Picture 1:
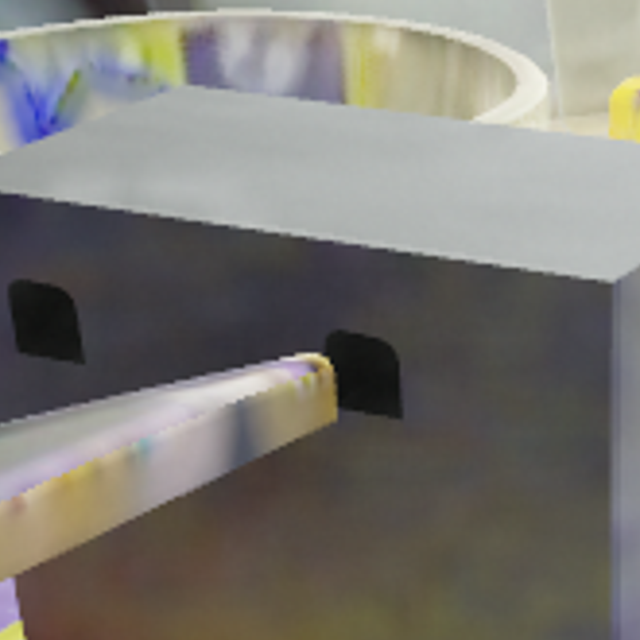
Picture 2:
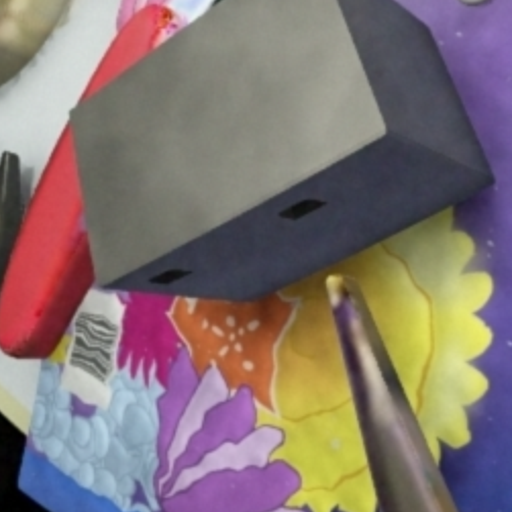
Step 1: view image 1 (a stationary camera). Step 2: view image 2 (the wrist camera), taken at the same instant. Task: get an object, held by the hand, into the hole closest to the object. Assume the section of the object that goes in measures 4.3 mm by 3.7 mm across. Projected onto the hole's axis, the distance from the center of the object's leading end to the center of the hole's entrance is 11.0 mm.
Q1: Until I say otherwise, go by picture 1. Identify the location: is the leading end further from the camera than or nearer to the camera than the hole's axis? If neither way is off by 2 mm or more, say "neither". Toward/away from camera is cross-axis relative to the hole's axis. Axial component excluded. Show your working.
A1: Picture 1: leading end at (322, 383), hole at (362, 373)
Picture 2: leading end at (337, 275), hole at (301, 209)
Let g be the gap along the axis, d the offset away from picture 1's camera, and s the offset downward in picture 1
s ≈ -0.7 mm
In picture 1 it looks 2.3 mm out along the axis: 0.57 g + 0.82 d = 2.3
In picture 2 it looks 8.8 mm out along the axis: 0.94 g + 0.3 d + 0.16 s = 8.8
Solving: g = 11.0 mm, d = -4.9 mm
So: nearer

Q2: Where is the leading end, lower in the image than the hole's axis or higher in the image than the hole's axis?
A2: higher

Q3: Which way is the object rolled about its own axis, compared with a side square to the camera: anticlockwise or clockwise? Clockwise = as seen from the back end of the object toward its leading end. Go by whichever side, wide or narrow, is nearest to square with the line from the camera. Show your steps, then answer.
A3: Across its leading end, its midline runs from (320, 350) to (324, 414)
Square to the camera, that would run from (311, 352) to (333, 413)
So it's rolled about 21° clockwise
So: clockwise

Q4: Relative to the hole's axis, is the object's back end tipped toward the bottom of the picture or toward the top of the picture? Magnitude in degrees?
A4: up, 4 deg

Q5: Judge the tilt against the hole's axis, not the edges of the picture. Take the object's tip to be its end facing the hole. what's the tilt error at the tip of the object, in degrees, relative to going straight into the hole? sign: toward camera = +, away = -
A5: -10°

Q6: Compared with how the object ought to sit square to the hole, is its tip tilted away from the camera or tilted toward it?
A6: Away from the camera
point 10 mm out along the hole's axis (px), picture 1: (280, 423)
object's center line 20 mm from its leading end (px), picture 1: (157, 442)
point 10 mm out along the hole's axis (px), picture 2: (323, 281)
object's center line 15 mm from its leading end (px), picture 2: (377, 391)
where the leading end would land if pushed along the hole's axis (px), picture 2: (310, 192)
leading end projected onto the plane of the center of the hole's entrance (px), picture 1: (412, 329)

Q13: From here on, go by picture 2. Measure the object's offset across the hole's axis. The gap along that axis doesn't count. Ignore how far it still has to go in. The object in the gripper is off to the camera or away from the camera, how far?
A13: To the camera, 4.6 mm.

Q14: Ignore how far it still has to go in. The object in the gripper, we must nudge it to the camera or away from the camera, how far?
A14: Away from the camera, 4.6 mm.
